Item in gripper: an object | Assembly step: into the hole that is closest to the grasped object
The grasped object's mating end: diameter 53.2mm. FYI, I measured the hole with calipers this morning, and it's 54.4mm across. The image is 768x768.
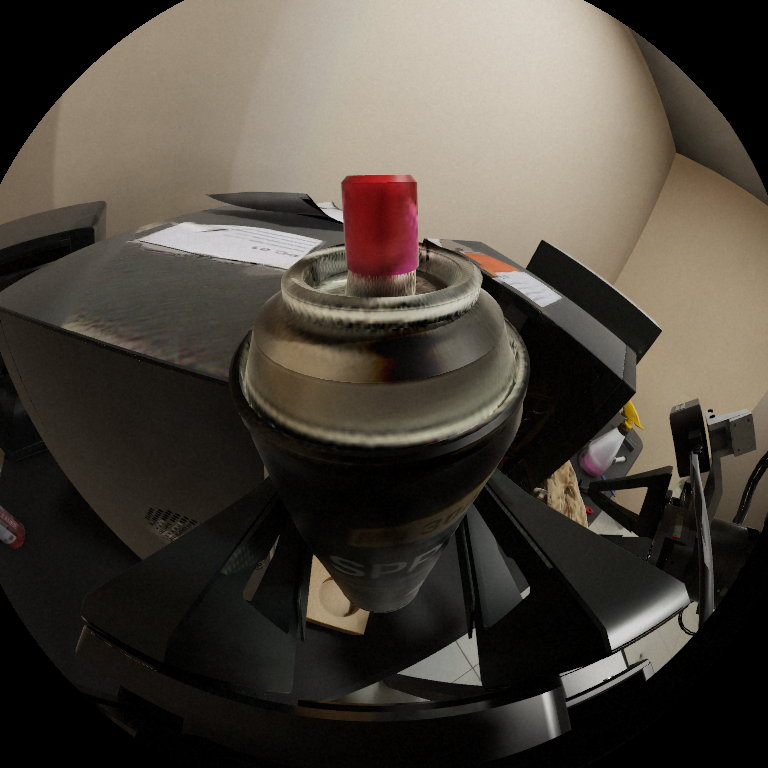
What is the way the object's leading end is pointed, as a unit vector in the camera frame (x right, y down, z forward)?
[-0.01, 0.75, 0.66]
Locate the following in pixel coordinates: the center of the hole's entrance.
[341, 595]
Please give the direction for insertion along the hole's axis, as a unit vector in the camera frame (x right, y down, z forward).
[-0.31, 0.73, 0.62]
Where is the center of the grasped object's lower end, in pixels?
[380, 571]
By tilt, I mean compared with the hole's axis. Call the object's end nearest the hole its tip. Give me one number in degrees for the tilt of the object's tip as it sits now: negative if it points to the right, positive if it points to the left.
-17°
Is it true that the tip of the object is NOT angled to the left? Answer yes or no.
yes
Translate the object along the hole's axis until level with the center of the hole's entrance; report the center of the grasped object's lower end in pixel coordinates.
[331, 604]
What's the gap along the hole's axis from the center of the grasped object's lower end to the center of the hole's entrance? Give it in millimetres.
Can't tell exactly from nearly end-on: probably 167 to 206 mm. A look from the side would settle it.
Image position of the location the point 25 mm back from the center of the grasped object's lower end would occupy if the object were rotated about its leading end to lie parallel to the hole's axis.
[394, 562]
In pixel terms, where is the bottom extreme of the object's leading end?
[380, 613]
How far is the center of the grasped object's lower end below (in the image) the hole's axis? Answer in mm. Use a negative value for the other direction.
12
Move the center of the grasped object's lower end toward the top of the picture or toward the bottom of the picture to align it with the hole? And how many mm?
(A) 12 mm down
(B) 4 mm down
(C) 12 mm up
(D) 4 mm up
C
